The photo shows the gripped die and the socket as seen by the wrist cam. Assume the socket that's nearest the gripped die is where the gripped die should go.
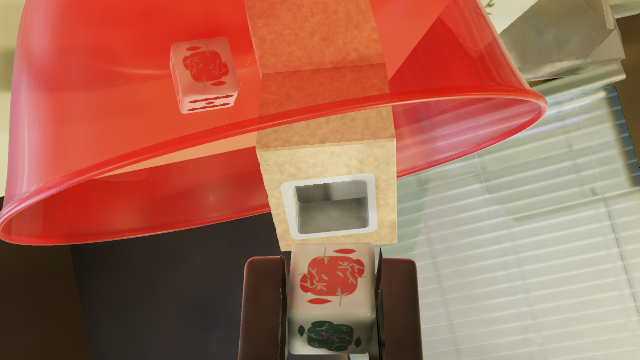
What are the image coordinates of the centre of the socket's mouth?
[330, 208]
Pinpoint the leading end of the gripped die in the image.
[332, 263]
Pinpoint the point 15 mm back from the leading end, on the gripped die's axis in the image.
[332, 331]
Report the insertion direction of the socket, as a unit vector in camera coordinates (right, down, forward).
[-0.01, -0.74, 0.67]
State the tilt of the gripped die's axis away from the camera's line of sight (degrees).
56 degrees
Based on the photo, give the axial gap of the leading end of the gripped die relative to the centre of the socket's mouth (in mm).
18.9 mm
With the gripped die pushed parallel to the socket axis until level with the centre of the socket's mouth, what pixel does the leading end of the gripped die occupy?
[330, 191]
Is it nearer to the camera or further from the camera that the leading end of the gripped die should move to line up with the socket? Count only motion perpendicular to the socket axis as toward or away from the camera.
Further
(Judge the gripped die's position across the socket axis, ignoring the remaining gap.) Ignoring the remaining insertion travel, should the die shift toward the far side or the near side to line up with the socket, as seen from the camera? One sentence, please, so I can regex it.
It should shift toward the far side.
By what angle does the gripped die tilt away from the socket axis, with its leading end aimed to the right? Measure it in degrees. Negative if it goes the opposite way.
+1
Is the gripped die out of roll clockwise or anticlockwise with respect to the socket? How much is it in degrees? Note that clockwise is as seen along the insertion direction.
Clockwise, 7 degrees
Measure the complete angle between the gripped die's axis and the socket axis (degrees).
2 degrees
